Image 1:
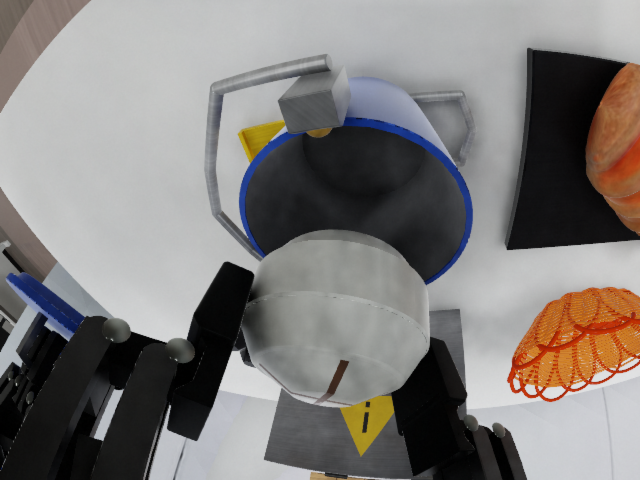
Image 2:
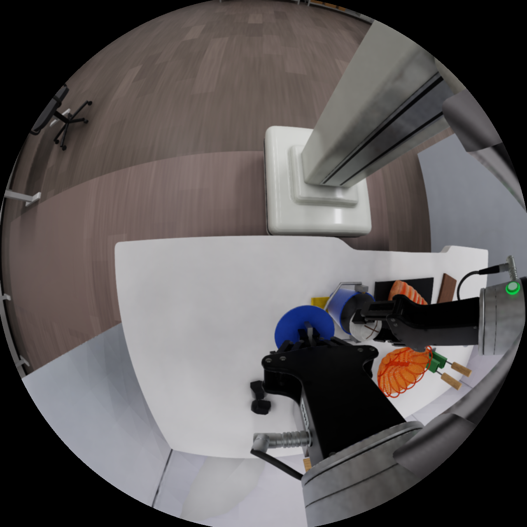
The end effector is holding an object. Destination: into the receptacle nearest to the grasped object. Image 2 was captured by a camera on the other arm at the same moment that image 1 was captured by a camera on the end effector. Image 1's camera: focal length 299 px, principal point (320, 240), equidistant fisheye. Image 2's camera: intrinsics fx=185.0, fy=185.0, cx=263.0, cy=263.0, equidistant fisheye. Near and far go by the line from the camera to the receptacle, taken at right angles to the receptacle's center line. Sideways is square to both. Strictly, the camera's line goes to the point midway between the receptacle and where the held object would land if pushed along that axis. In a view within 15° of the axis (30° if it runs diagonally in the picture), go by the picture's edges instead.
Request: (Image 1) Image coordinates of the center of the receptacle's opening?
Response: (352, 231)
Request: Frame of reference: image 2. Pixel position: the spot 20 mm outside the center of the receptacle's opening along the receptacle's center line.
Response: (366, 318)
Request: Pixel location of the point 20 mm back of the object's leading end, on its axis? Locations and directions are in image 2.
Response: (368, 326)
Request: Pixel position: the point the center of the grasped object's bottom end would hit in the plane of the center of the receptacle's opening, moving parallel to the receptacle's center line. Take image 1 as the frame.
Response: (347, 250)
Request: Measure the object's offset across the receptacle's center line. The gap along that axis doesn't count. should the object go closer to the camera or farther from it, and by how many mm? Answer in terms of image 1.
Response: closer to the camera, 7.7 mm
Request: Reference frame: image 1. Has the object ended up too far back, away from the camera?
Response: Yes
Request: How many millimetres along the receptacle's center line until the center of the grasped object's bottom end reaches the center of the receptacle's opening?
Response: 9.6 mm
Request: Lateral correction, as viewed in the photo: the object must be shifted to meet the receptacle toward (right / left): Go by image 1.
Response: Right
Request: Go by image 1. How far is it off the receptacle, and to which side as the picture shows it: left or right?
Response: 0.9 mm to the left
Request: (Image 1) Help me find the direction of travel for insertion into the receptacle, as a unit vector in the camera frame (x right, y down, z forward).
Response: [0.17, -0.70, 0.69]
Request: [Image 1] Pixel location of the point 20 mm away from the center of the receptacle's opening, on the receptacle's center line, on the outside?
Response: (344, 291)
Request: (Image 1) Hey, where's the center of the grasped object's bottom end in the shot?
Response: (343, 276)
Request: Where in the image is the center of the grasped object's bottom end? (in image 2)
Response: (360, 321)
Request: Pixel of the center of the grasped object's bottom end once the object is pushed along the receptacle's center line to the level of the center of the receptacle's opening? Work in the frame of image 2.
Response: (357, 319)
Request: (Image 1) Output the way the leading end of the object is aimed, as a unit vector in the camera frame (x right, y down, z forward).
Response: [0.17, -0.72, 0.67]
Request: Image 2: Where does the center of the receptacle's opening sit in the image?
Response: (359, 314)
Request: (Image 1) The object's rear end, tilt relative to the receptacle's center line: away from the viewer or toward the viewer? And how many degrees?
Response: 1 degree away
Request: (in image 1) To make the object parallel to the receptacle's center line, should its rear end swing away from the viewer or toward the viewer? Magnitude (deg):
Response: 1 degree toward
